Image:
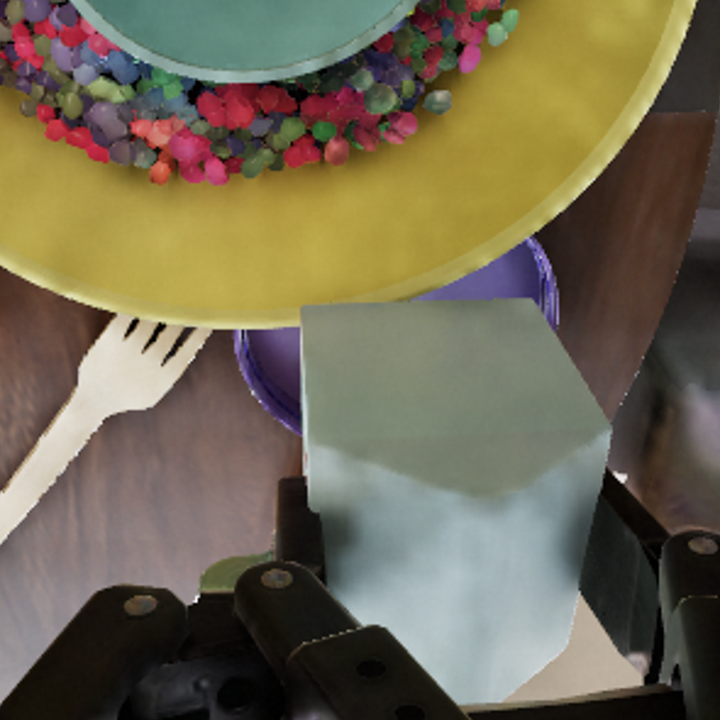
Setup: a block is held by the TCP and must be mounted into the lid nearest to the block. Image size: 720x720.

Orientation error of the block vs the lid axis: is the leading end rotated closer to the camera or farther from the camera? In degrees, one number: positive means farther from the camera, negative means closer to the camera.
+7
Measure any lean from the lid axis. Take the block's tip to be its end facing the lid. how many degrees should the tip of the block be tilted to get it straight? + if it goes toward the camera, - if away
+7°
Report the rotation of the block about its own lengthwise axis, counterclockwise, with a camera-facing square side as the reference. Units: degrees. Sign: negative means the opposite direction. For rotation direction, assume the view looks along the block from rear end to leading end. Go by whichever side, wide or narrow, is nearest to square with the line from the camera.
-16
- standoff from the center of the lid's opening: 54 mm
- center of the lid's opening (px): (398, 332)
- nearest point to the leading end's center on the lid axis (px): (424, 457)
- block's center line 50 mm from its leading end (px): (452, 541)
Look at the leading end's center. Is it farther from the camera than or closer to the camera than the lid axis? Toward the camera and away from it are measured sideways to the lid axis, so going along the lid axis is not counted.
closer
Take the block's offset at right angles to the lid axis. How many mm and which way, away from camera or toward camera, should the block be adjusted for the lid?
17 mm away from the camera.
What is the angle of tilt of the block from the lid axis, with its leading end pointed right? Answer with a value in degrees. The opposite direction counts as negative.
-2
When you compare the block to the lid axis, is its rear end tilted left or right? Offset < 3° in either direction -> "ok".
ok
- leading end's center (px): (414, 403)
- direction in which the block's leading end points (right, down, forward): [-0.04, -0.49, 0.87]
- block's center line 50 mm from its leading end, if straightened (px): (446, 567)
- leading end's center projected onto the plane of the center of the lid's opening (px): (388, 283)
